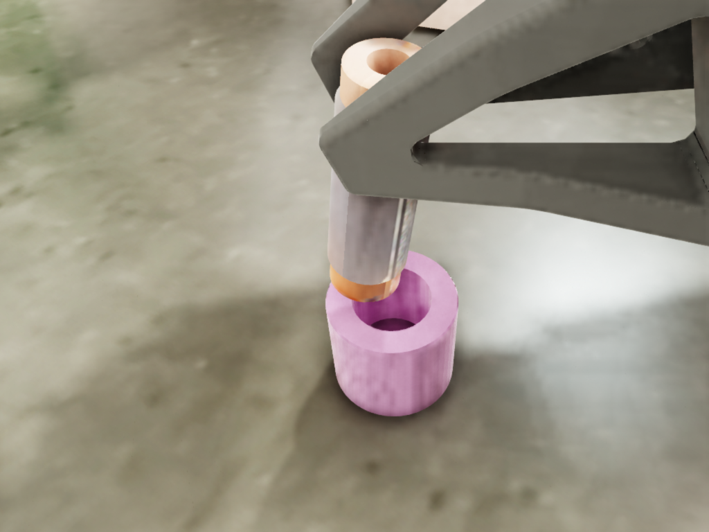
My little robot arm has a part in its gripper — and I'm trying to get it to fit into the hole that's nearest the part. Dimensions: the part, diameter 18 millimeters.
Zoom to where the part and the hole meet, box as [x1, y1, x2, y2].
[240, 170, 470, 400]
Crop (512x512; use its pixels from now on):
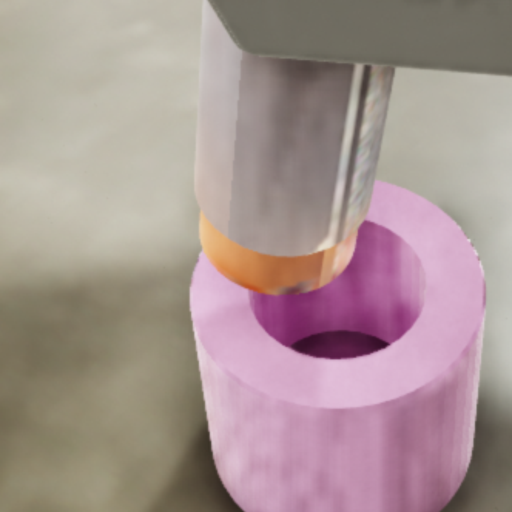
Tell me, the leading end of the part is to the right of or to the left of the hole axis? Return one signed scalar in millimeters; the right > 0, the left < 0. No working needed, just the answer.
-6
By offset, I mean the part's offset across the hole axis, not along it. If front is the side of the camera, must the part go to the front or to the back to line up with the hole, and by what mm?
To the back, 2 mm.
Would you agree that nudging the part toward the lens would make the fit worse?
Yes
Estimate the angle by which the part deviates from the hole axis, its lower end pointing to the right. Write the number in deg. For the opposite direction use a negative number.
-7
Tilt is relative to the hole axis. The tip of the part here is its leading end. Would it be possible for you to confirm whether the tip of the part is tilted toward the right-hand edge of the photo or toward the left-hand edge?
It is tilted toward the left-hand edge.
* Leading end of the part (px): (277, 235)
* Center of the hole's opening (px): (336, 285)
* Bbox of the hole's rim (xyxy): [247, 217, 426, 358]
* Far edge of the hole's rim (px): (332, 216)
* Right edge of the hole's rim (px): (426, 280)
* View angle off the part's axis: 40°
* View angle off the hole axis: 37°
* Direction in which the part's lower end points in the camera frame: [-0.06, 0.64, 0.76]
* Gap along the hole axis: 11 mm
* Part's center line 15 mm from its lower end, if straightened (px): (270, 138)
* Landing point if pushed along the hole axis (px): (282, 299)
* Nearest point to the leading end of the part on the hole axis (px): (334, 220)
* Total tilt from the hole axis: 7°
